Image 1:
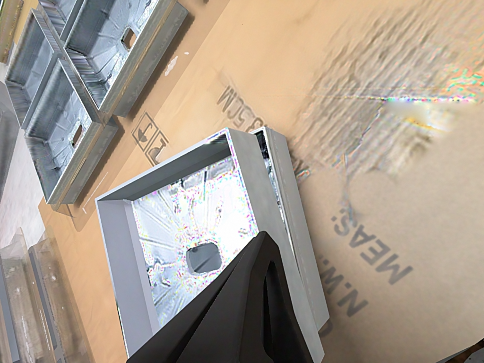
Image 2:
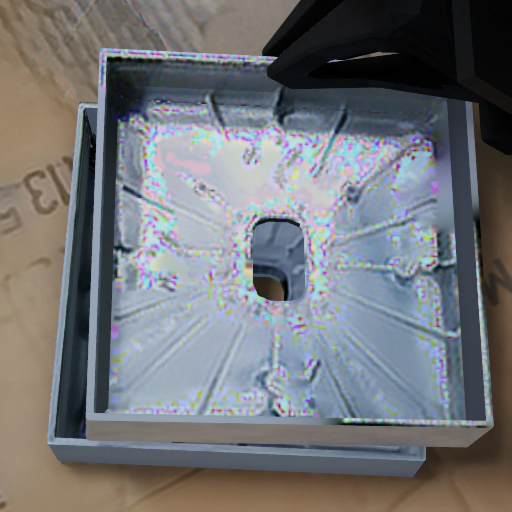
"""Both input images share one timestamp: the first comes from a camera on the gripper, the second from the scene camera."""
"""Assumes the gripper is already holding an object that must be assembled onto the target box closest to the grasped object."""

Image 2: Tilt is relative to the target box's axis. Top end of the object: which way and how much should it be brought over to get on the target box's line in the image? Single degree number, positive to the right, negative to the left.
-4.6°

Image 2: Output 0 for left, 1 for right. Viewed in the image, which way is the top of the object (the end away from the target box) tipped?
1

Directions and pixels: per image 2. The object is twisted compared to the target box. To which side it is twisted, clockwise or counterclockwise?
Counterclockwise

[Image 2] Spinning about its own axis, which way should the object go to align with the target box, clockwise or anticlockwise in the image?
It should go clockwise.

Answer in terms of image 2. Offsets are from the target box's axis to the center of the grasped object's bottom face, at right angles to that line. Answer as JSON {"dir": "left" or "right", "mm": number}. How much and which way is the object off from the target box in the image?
{"dir": "right", "mm": 11.7}

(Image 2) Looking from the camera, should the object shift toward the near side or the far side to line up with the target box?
Near side

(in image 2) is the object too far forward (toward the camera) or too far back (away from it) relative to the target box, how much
too far back, 2.3 mm
